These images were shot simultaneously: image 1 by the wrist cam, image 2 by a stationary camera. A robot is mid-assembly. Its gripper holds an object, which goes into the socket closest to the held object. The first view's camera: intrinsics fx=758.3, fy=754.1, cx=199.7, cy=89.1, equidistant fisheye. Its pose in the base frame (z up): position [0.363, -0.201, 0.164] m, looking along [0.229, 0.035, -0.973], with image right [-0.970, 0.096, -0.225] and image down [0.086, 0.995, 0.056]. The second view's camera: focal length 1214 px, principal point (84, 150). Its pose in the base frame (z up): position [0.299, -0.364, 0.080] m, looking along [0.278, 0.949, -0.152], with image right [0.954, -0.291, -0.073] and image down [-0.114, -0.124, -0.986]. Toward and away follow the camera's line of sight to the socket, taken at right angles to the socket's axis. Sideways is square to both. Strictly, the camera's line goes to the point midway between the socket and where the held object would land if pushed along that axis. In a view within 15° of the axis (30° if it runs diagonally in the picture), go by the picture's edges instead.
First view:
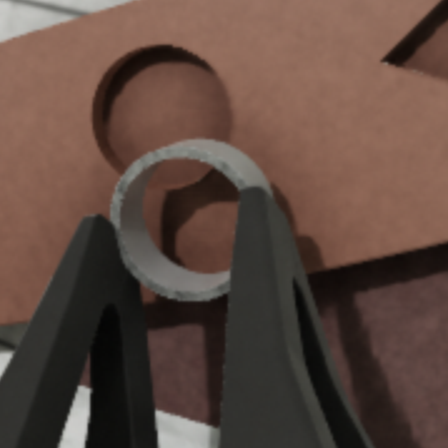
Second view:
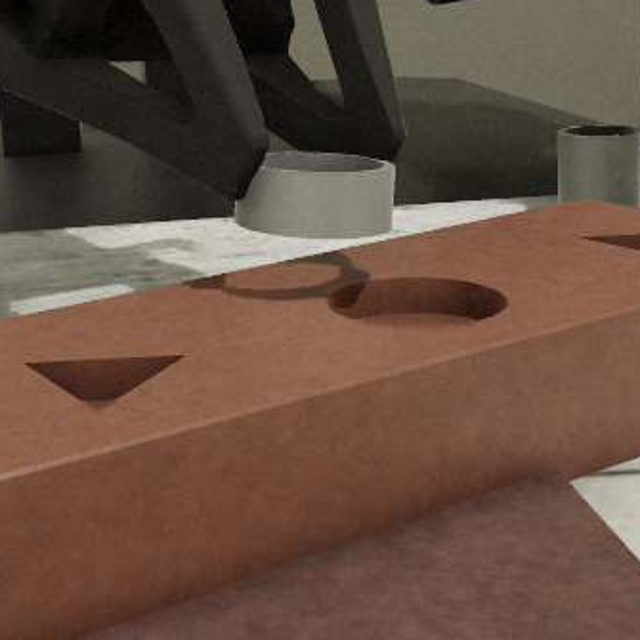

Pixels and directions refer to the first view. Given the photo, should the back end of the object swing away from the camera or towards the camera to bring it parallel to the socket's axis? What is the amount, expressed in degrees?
towards, 4°
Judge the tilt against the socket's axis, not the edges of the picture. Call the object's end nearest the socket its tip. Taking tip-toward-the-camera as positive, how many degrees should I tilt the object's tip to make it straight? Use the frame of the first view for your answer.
-4 degrees
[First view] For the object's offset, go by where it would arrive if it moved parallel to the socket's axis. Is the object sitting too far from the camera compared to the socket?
No
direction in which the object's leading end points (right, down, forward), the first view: [0.31, -0.06, 0.95]
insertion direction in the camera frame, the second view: [0.07, 0.99, 0.15]
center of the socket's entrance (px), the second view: (415, 300)
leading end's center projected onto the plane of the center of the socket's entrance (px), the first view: (215, 200)
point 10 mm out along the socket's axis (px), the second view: (413, 242)
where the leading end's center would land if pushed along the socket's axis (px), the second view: (315, 285)
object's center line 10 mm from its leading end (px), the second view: (314, 167)
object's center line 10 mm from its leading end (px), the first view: (185, 224)
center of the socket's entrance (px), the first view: (160, 118)
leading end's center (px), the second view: (312, 223)
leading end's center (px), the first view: (203, 212)
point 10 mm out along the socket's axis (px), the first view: (145, 123)
